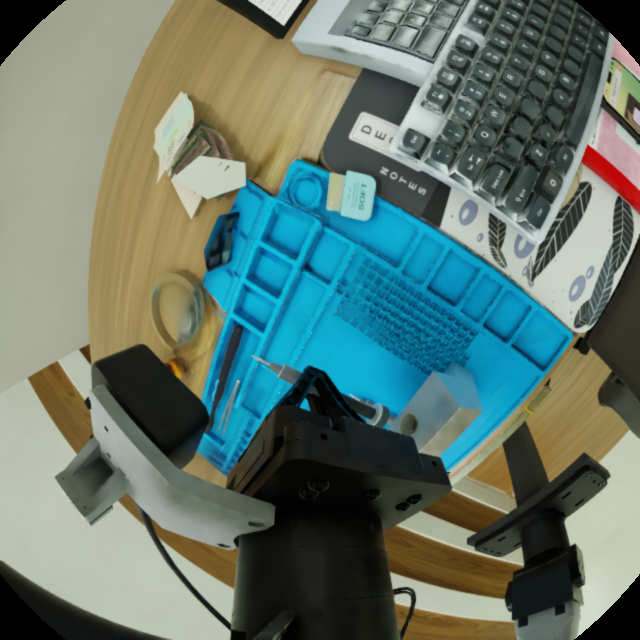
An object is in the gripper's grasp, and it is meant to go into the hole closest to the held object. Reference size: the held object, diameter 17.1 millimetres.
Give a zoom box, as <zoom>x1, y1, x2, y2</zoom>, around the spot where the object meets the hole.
<zoom>310, 350, 450, 490</zoom>
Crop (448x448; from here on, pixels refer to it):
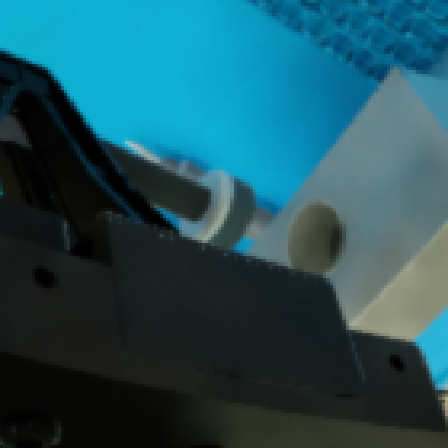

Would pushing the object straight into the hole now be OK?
No. Tilt the object's rear end 14° down in the image and 10° toward the camera, pivoting on its leading end. Shift the object 2.7 mm down in the image and 4.1 mm away from the camera. Then push it straight in.

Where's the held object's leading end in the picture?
(233, 219)

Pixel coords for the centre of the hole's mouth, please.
(314, 240)

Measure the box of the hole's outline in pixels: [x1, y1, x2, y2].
[287, 202, 342, 278]

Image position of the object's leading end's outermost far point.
(214, 218)

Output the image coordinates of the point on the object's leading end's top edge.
(247, 183)

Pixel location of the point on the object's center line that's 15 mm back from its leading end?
(176, 194)

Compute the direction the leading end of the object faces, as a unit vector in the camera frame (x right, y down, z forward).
[0.87, 0.47, 0.14]

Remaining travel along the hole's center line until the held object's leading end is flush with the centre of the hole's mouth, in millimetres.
29.3 mm

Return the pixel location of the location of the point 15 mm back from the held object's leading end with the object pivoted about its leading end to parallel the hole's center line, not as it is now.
(178, 211)

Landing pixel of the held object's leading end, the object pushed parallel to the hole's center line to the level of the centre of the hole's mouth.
(327, 230)
